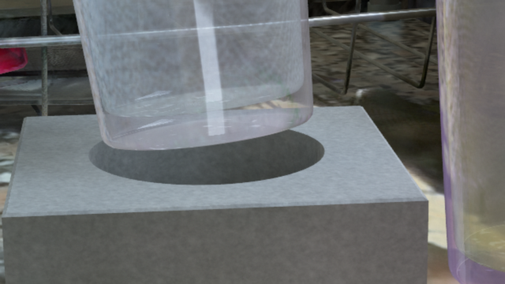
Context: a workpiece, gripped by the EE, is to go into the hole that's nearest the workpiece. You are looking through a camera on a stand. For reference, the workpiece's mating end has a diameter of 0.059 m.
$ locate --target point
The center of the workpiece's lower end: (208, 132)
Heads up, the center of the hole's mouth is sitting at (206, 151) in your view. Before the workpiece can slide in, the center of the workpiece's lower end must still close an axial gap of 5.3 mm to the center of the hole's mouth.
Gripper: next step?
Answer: Swing the workpiece's rear end 6° to the right and 7° toward the viewer, pivoting on its lower end. Then push it straight in.
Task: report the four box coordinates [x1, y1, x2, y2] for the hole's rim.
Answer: [88, 122, 324, 184]
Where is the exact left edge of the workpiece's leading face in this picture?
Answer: (104, 145)
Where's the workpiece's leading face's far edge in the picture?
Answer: (209, 118)
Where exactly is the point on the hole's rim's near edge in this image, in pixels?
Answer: (207, 184)
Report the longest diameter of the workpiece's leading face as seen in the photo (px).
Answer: 210
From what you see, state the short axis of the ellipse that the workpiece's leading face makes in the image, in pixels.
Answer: 28
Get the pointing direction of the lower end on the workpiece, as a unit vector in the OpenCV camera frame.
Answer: [0.12, 0.98, 0.14]
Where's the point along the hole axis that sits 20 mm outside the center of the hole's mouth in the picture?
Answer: (205, 75)
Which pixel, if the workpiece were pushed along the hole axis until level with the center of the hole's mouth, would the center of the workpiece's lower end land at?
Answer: (209, 151)
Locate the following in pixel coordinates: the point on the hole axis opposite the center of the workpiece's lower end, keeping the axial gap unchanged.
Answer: (206, 131)
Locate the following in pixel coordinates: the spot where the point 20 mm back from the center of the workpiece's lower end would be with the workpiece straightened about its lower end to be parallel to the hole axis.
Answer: (207, 56)
